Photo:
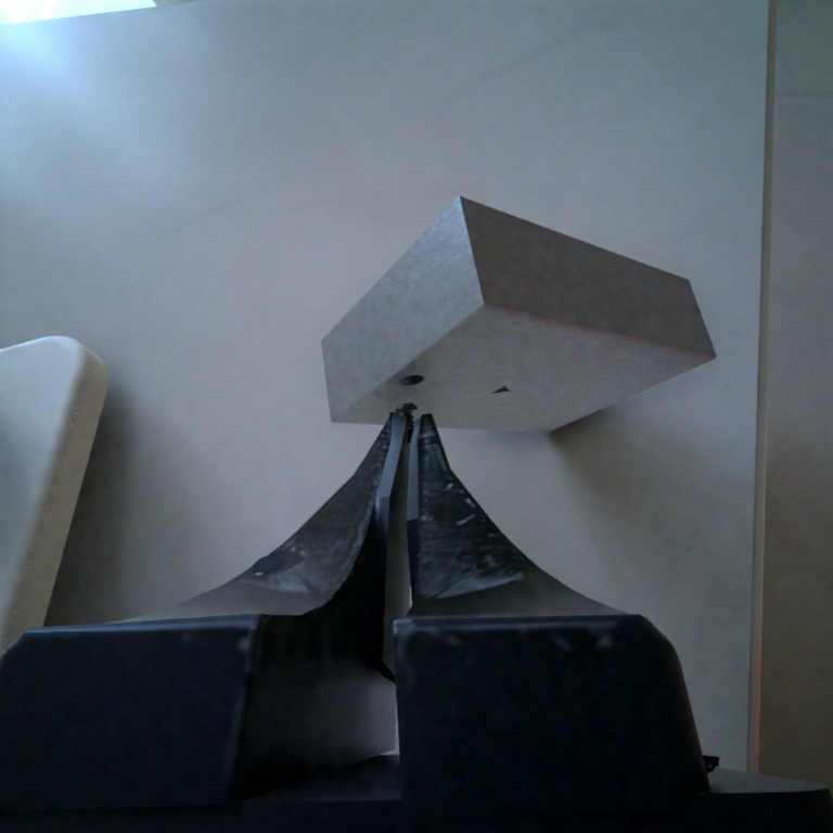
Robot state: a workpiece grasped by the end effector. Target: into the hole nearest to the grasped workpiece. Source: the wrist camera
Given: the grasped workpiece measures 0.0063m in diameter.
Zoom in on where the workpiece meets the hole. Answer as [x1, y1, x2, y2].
[340, 330, 450, 440]
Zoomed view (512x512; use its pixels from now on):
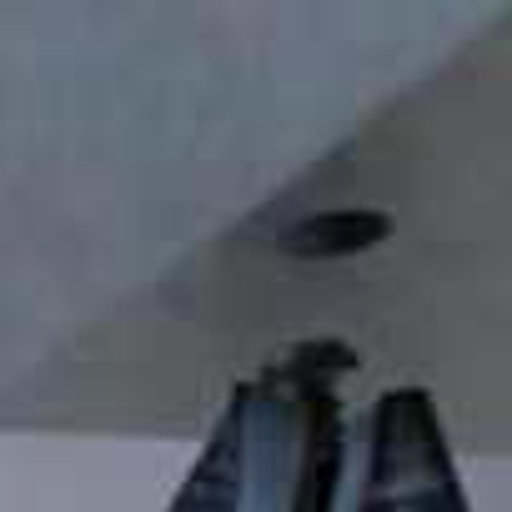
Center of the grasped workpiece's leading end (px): (304, 344)
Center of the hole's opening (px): (333, 234)
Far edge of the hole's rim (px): (336, 256)
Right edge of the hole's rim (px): (393, 224)
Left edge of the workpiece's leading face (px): (253, 354)
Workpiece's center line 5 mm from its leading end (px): (320, 426)
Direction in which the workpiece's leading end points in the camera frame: [-0.18, -0.98, 0.10]
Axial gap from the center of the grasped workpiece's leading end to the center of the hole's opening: 3.4 mm
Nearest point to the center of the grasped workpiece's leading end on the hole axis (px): (342, 289)
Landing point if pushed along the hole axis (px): (296, 292)
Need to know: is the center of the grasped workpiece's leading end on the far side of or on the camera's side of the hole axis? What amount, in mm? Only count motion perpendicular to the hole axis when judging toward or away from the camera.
8.3 mm to the far side
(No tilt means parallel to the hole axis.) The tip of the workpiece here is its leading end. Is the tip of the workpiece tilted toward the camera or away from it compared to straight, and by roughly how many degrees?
Toward the camera, 12°
